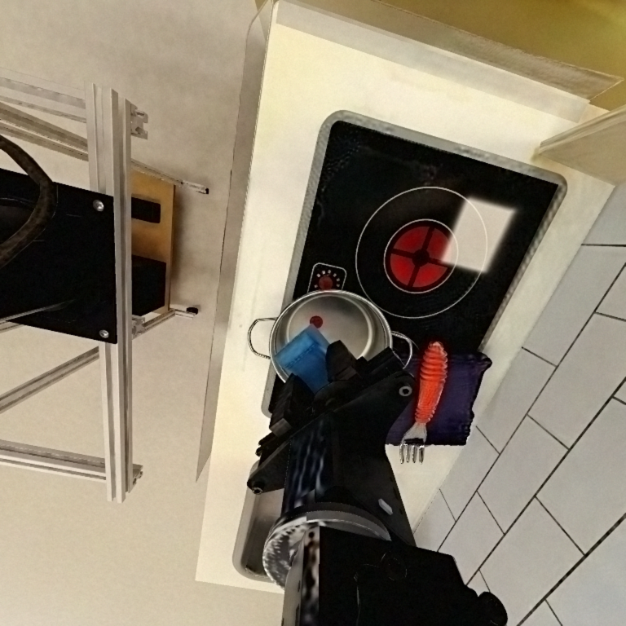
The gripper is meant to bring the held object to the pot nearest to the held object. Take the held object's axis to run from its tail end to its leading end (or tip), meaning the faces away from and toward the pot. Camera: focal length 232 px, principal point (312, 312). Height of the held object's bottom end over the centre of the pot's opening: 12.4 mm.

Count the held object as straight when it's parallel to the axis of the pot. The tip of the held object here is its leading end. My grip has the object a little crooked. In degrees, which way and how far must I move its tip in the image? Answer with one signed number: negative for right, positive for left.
8°
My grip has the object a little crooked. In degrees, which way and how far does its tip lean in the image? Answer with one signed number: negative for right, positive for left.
-8°
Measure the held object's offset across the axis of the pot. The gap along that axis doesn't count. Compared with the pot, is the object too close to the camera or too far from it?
Too far
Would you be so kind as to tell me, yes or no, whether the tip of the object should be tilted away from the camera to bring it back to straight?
No
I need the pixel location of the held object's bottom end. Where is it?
(324, 365)
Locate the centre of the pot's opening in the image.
(330, 349)
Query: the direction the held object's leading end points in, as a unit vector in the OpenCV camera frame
[0.16, -0.14, 0.98]
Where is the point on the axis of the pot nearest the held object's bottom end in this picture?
(331, 357)
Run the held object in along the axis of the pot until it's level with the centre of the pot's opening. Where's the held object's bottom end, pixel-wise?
(323, 357)
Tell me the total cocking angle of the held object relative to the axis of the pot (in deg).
13
